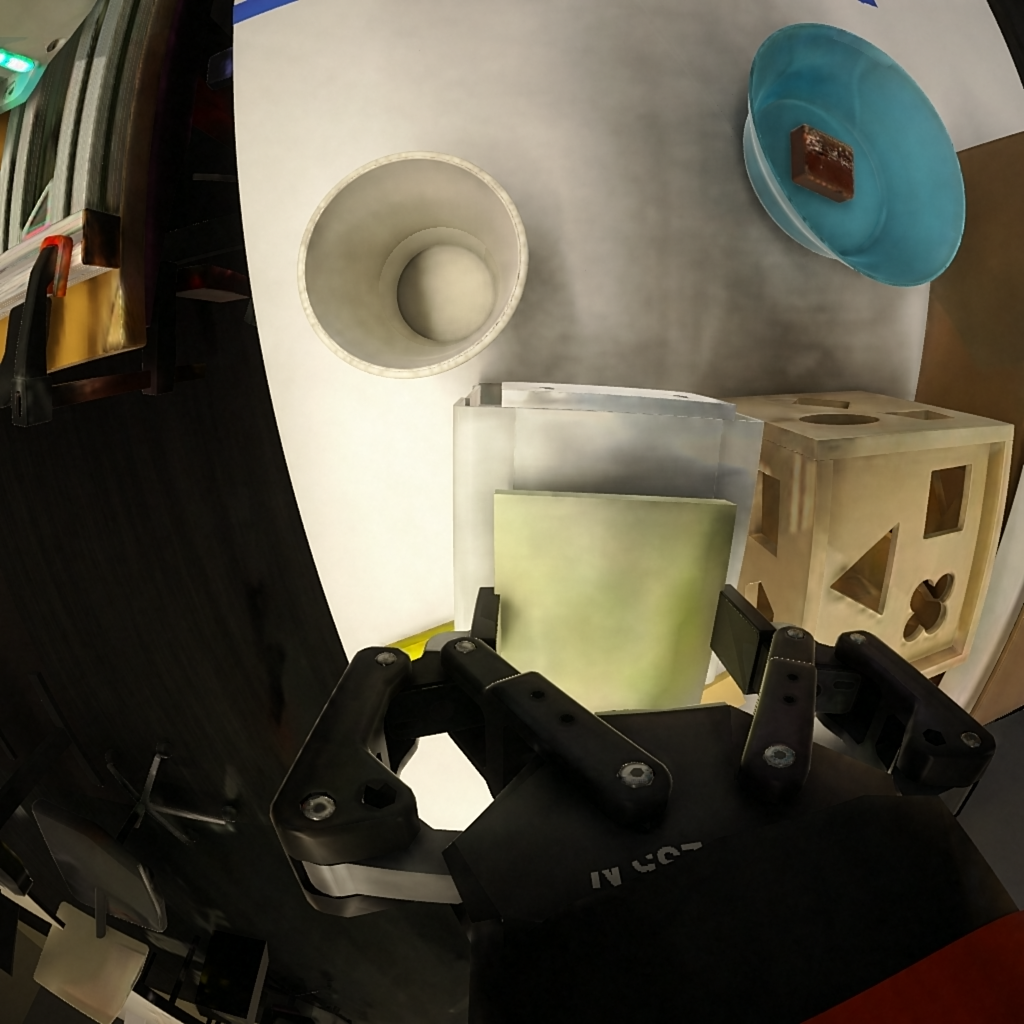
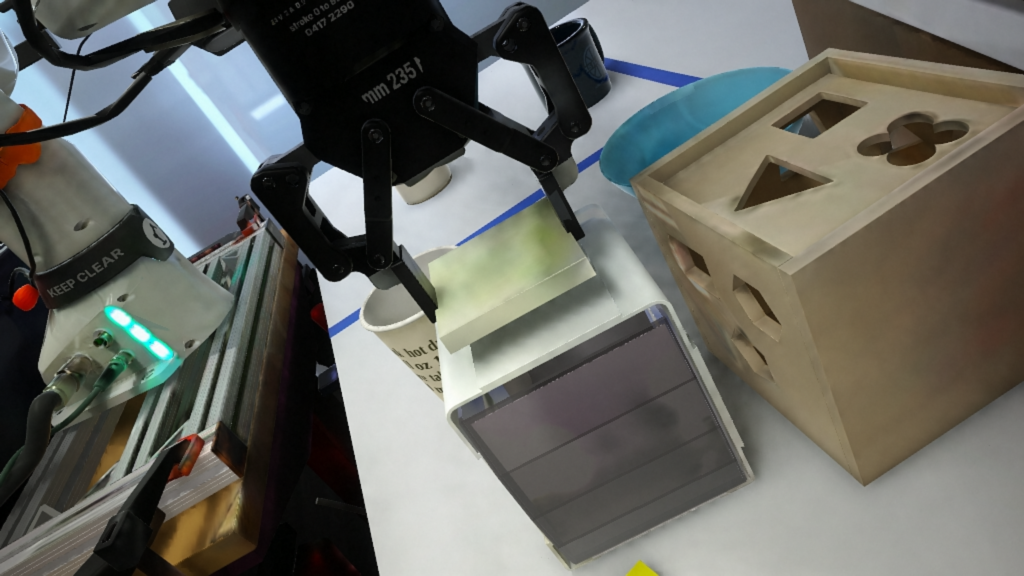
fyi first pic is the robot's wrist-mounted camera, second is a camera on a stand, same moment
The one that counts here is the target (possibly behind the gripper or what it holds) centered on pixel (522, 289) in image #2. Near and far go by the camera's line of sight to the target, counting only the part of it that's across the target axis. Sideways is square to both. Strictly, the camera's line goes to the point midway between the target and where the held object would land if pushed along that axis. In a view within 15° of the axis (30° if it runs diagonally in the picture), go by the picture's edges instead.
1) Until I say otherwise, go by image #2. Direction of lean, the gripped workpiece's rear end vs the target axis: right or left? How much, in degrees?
1 degree left
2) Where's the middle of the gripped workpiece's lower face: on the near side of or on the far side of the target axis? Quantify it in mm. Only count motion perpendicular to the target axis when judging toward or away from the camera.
9.0 mm to the near side
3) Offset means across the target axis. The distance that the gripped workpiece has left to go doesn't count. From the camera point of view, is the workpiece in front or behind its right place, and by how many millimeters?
In front, 9.0 mm
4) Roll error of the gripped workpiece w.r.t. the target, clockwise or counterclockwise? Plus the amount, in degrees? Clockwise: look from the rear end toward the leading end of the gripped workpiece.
1 degree counterclockwise
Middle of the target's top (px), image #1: [606, 563]
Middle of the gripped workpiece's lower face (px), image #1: [606, 606]
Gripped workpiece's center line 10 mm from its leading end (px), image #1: [612, 621]
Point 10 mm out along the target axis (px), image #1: [611, 574]
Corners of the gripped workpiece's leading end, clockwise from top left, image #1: [495, 488], [725, 491], [690, 695], [496, 702]
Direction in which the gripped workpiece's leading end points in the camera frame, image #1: [0.00, -0.29, 0.96]
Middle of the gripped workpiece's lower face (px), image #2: [508, 276]
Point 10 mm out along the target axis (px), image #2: [513, 274]
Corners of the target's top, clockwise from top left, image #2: [448, 271], [561, 208], [623, 313], [470, 394]
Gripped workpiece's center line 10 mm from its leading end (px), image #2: [498, 261]
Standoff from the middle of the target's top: 15.7 mm
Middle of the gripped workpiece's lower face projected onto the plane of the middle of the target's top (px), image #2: [522, 299]
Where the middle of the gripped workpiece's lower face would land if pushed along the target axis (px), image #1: [598, 586]
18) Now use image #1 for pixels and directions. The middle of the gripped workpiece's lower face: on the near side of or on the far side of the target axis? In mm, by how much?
7.6 mm to the far side
